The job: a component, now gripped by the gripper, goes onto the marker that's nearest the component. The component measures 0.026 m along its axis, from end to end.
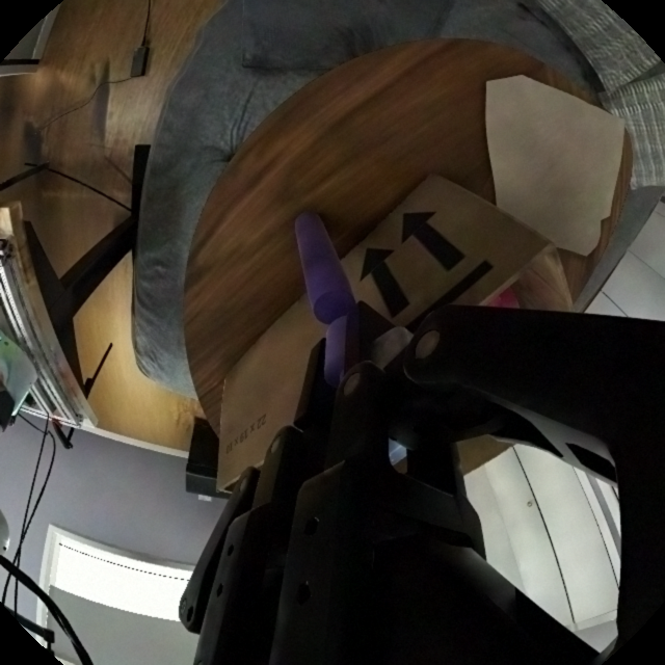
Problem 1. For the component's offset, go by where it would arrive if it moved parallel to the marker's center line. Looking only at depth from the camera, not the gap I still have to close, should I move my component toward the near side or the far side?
Toward the near side.

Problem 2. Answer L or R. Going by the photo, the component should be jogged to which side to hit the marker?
L

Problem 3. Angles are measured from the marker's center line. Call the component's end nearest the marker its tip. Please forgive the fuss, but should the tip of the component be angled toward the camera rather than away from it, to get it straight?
Yes

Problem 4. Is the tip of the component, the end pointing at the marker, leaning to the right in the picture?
Yes

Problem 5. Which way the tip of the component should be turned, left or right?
It should be turned to the left.
